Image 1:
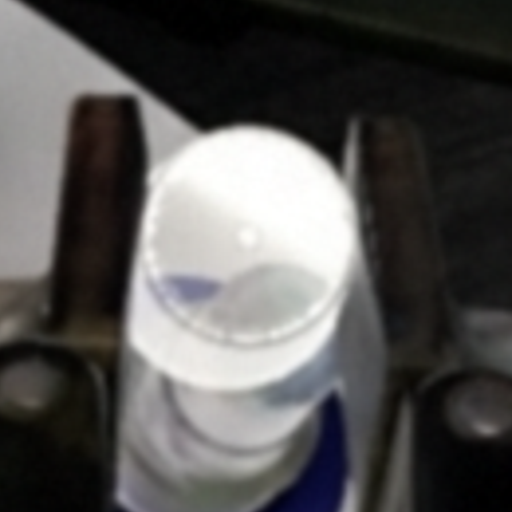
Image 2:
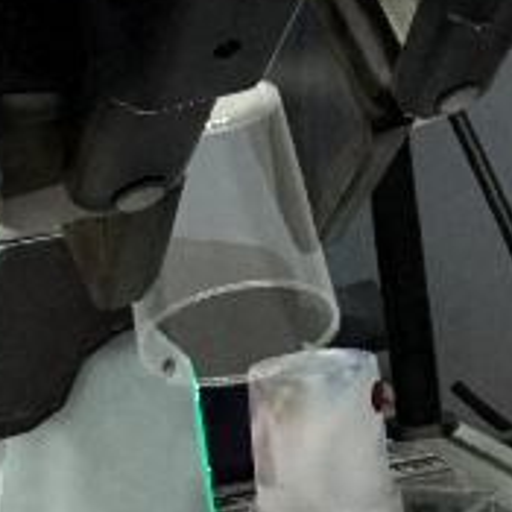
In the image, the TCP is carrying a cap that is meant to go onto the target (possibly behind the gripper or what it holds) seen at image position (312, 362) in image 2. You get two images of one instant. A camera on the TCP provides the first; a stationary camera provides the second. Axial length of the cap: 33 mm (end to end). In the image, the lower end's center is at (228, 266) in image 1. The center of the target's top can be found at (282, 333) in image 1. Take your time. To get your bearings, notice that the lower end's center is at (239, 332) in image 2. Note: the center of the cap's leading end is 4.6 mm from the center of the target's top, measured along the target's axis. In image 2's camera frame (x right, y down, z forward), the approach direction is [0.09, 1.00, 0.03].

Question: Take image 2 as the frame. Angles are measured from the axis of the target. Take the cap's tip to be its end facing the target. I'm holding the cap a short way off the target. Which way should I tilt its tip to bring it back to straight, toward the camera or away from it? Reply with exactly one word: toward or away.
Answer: toward

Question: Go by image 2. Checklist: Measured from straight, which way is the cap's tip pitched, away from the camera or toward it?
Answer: The tip is pitched 18° away from the camera.

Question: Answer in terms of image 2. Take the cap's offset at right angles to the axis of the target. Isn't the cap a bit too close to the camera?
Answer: No

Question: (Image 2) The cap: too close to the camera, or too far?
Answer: Too far

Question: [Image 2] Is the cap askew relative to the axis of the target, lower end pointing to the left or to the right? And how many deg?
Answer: right, 4°

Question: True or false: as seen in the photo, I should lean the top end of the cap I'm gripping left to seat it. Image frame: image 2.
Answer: False

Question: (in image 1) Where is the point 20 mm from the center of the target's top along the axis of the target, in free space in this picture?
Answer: (335, 276)

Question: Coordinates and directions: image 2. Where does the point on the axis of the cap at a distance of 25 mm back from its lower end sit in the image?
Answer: (207, 159)

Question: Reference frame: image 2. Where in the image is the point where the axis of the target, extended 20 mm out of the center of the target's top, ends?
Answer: (299, 213)

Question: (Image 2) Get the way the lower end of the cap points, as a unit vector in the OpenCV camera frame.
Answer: [0.11, 0.93, 0.34]

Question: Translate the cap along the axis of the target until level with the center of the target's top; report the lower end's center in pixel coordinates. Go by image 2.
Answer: (242, 366)

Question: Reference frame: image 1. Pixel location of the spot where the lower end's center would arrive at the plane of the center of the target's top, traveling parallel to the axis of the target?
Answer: (218, 279)
